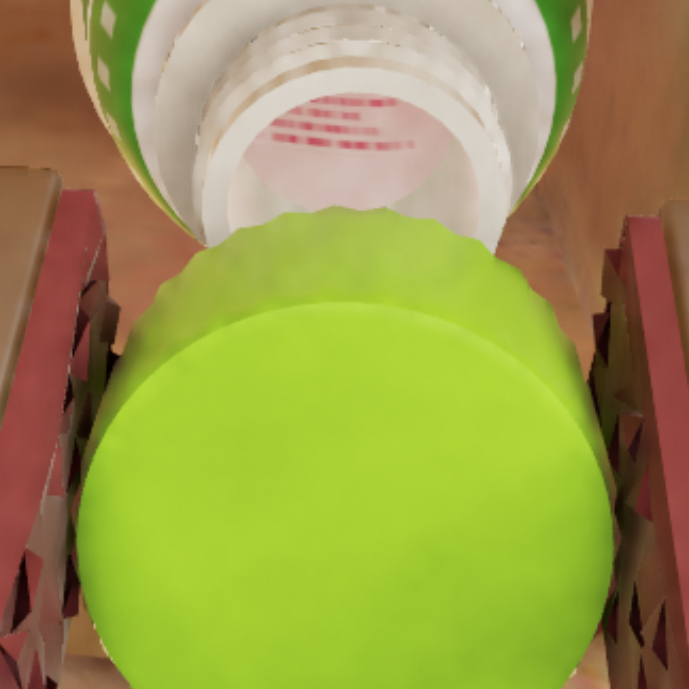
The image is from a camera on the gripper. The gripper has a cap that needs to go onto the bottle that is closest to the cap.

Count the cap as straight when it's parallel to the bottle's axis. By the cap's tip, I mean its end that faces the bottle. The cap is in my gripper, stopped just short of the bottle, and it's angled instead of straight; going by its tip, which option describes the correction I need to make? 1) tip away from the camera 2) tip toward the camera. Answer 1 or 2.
2
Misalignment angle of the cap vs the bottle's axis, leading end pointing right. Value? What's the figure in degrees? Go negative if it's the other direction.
2.2
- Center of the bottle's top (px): (354, 210)
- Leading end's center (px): (347, 442)
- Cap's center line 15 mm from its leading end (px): (343, 548)
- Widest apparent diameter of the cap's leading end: 489 px
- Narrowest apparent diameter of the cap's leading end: 448 px
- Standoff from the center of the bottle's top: 32 mm
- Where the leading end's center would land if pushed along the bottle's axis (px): (331, 210)
